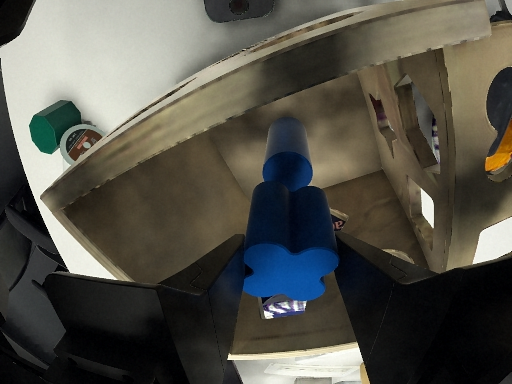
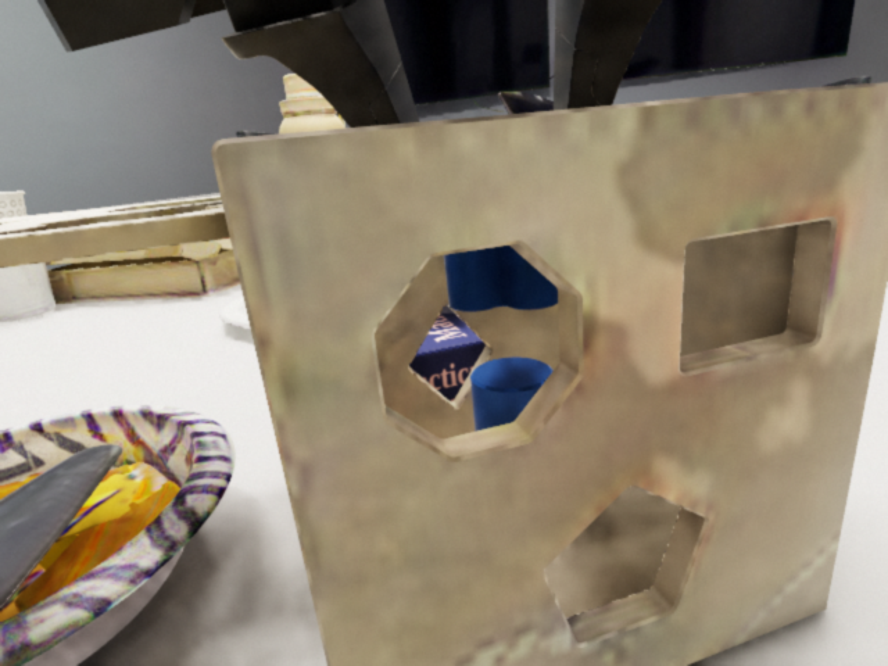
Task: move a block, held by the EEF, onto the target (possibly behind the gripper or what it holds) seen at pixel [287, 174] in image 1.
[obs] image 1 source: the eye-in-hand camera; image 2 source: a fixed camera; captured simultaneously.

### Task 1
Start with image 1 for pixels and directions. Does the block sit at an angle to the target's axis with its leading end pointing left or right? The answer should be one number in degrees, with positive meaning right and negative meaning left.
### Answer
-1

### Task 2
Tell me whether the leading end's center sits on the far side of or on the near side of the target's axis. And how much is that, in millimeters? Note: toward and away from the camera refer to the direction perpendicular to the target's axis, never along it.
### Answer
far side, 6 mm

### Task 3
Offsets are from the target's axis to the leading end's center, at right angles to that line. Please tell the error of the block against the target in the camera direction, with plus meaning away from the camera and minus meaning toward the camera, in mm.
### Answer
+6 mm

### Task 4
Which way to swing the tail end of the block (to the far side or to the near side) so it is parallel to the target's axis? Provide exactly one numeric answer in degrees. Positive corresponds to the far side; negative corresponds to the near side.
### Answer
1

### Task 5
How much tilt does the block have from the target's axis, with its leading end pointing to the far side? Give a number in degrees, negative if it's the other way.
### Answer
1

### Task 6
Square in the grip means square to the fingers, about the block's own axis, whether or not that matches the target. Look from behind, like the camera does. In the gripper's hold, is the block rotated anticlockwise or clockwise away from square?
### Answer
It's rotated clockwise by 8 degrees.

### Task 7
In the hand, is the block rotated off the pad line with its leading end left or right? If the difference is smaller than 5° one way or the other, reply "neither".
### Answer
neither
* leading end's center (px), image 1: (286, 212)
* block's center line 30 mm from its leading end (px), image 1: (287, 258)
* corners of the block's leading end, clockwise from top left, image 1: (254, 177), (331, 187), (313, 241), (248, 233)
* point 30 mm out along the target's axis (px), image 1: (287, 208)
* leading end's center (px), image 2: (507, 295)
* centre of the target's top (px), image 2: (511, 371)
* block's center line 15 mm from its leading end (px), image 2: (504, 251)
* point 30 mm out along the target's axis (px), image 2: (506, 288)
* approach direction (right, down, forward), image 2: [0.09, 0.94, 0.32]
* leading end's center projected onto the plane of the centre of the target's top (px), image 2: (511, 365)
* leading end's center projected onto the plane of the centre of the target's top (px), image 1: (287, 183)

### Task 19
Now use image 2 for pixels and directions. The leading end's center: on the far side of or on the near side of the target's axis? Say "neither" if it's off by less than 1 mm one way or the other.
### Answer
far side

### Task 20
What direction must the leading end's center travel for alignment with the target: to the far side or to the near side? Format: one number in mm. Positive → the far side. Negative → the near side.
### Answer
-6
